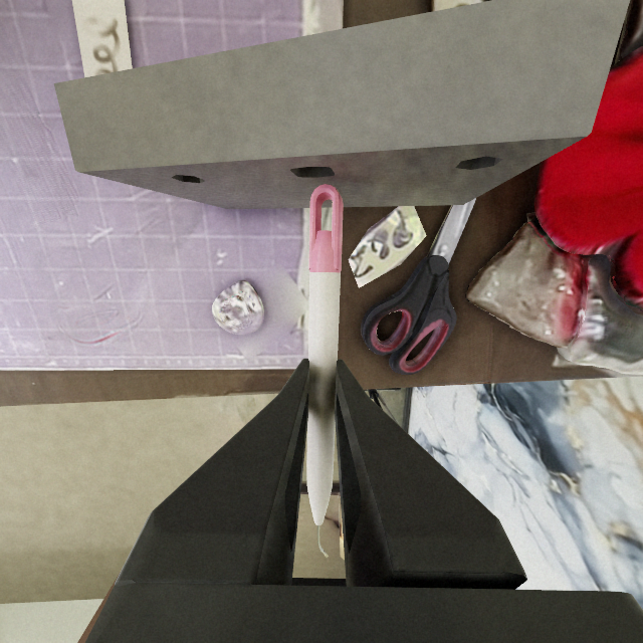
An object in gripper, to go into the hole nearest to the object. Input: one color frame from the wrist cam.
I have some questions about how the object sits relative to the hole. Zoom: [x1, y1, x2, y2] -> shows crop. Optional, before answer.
[240, 120, 420, 300]
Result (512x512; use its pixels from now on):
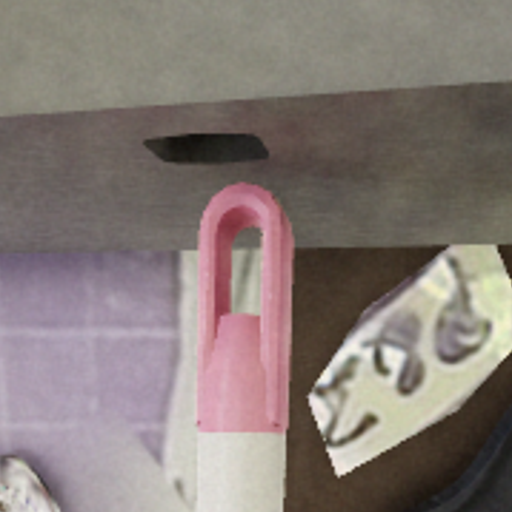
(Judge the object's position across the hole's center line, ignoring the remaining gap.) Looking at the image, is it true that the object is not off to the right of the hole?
No
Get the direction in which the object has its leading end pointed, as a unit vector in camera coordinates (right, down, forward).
[0.02, -0.98, -0.17]
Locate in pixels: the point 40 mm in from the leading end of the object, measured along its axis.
(240, 481)
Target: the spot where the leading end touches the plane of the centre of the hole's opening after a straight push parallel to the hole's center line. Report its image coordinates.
(248, 163)
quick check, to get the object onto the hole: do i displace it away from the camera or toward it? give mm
toward the camera, 6.1 mm
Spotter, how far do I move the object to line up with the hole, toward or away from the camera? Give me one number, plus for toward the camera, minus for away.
+6.1 mm
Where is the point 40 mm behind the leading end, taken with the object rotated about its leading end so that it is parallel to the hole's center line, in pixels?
(241, 478)
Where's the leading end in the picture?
(248, 190)
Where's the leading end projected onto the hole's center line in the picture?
(207, 178)
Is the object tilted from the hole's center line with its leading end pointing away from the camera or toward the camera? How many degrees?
Away, 7.1 deg
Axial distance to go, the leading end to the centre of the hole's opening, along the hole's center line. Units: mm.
3.2 mm
